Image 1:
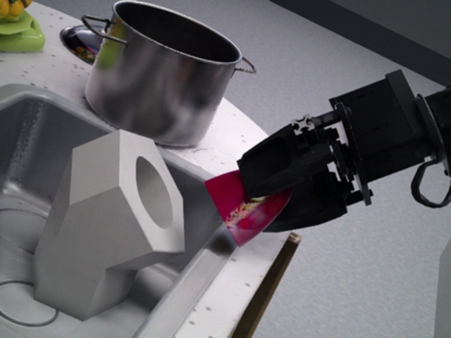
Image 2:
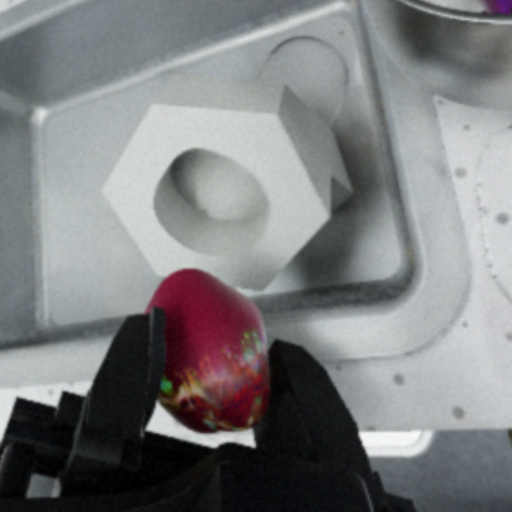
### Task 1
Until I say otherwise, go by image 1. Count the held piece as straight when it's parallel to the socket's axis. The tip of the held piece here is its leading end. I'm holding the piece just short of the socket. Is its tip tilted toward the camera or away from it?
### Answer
Toward the camera.
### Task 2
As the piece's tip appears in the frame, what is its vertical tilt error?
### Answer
Tip tilted down
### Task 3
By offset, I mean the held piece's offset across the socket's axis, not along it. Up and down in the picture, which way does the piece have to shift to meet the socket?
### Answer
Up
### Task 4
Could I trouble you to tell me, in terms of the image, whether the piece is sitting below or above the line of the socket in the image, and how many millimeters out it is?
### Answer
Below, 26 mm
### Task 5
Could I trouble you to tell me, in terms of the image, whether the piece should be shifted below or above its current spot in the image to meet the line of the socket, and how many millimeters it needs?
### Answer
Above, 26 mm
